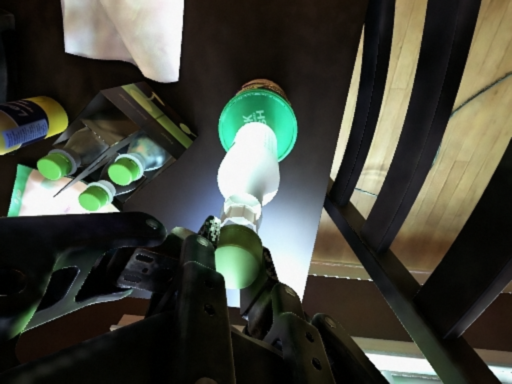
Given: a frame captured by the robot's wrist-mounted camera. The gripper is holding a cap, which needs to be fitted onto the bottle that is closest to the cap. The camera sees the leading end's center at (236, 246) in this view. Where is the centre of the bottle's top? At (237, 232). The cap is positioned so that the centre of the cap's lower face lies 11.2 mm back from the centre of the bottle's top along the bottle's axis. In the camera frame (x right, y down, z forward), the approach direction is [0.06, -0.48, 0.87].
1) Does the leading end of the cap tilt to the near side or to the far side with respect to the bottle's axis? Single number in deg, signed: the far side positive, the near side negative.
4.4
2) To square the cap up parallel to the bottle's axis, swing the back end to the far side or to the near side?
Far side
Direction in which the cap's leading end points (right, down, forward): [0.05, -0.42, 0.91]
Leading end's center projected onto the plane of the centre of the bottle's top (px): (238, 233)
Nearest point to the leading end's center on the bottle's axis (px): (235, 246)
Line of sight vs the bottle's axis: 38.7 degrees
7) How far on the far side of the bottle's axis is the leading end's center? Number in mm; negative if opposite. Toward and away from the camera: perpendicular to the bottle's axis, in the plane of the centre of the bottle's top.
0.1
